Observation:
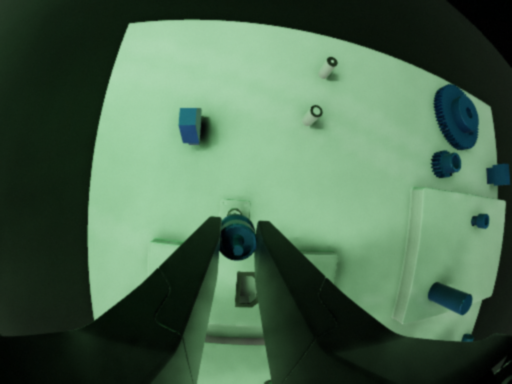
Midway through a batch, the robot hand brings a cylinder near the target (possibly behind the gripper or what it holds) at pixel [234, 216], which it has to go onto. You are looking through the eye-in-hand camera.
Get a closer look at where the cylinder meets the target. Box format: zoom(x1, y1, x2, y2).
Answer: zoom(170, 190, 270, 290)
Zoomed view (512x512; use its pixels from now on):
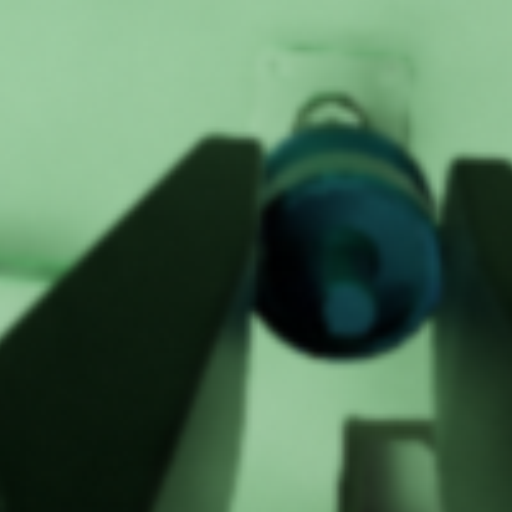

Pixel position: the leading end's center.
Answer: [338, 211]

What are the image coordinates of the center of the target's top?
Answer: [331, 137]

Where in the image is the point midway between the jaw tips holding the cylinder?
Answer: [330, 209]

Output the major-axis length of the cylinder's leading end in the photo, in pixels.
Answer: 189 px

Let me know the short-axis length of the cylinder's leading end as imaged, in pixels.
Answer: 177 px

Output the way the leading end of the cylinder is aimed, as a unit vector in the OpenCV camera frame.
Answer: [-0.10, -0.11, 0.99]

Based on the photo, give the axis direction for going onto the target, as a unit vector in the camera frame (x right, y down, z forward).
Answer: [-0.09, 0.02, 1.00]

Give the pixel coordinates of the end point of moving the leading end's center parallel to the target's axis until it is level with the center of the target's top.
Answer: [336, 167]

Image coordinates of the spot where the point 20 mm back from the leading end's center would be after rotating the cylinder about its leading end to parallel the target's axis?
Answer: [342, 257]

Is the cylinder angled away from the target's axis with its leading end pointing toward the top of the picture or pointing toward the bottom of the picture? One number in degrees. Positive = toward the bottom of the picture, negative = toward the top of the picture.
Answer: -7

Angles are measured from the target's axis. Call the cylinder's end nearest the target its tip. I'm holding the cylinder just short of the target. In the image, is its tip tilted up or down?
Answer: Up

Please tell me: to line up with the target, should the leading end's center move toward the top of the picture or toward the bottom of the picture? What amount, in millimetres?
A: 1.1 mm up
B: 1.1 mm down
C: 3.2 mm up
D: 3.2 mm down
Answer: C

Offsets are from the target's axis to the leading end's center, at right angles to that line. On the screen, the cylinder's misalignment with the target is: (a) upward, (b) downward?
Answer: (b) downward
